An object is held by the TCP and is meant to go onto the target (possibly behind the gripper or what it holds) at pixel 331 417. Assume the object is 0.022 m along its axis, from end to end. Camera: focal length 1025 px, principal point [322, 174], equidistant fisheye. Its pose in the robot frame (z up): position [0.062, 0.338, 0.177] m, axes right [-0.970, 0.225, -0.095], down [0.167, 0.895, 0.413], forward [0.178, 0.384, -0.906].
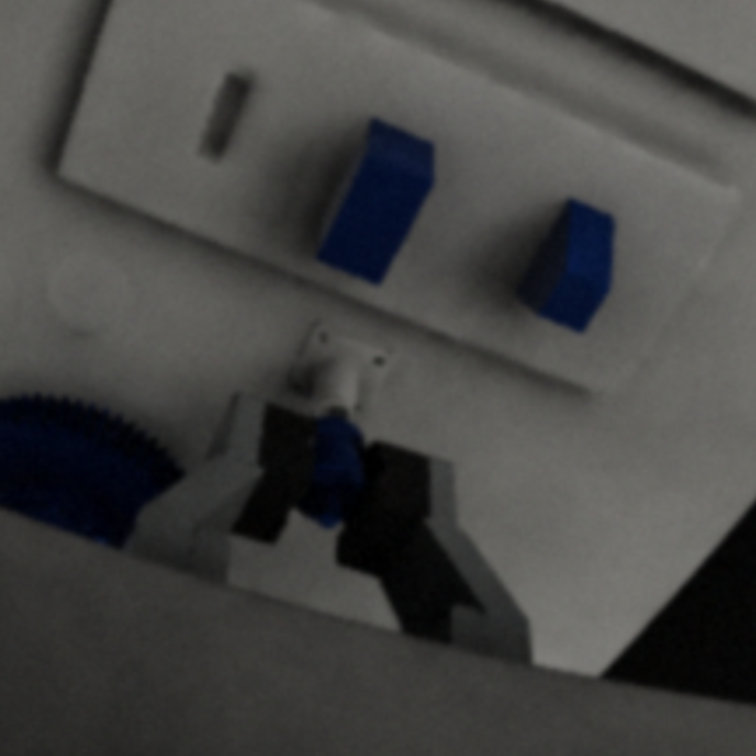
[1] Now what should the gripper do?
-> Swing the object's tail end 5.4° to the left and 4.4° away from the viewer, pivoting on its leading end. Move the object 2.1 mm away from the viewer. Then push it straight on.
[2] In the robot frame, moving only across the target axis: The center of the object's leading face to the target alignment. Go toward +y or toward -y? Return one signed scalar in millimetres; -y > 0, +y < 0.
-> -2.0
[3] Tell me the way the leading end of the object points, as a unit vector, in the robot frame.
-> [0.11, 0.04, -0.99]
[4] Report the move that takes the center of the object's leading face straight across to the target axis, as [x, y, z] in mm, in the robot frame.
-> [0.6, 2.0, 0.0]
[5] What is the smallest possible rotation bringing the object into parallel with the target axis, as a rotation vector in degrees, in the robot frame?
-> [-2, 7, 0]
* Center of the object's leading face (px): [327, 445]
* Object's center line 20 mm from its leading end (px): [328, 515]
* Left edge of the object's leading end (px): [289, 441]
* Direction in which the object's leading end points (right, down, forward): [-0.01, -0.35, 0.94]
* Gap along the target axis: 10.8 mm
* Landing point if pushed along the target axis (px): [332, 409]
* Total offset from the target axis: 2.1 mm
